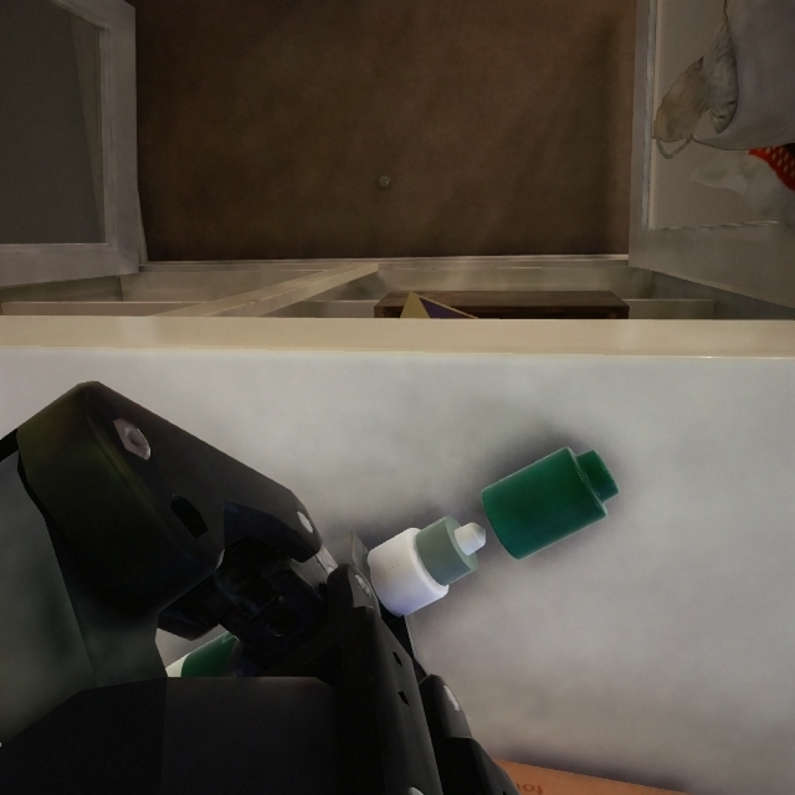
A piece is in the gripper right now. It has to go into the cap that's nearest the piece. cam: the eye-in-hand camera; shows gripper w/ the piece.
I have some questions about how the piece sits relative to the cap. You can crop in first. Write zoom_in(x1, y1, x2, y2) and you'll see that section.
zoom_in(350, 420, 550, 620)
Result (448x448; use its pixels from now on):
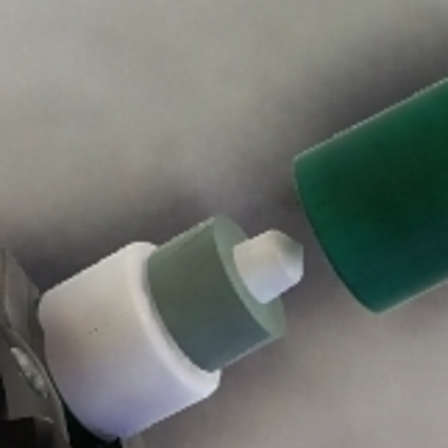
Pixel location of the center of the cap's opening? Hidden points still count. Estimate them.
(336, 234)
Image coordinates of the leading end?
(303, 245)
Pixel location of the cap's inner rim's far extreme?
(352, 226)
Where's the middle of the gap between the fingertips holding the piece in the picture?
(3, 383)
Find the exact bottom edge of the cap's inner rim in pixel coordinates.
(376, 308)
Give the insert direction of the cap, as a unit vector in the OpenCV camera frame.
[0.82, -0.50, -0.27]
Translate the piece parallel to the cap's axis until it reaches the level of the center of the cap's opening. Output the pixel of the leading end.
(330, 232)
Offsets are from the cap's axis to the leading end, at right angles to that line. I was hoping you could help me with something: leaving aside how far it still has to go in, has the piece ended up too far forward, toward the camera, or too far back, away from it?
forward
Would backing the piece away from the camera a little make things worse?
No
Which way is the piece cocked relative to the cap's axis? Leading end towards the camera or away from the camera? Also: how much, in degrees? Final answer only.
0°
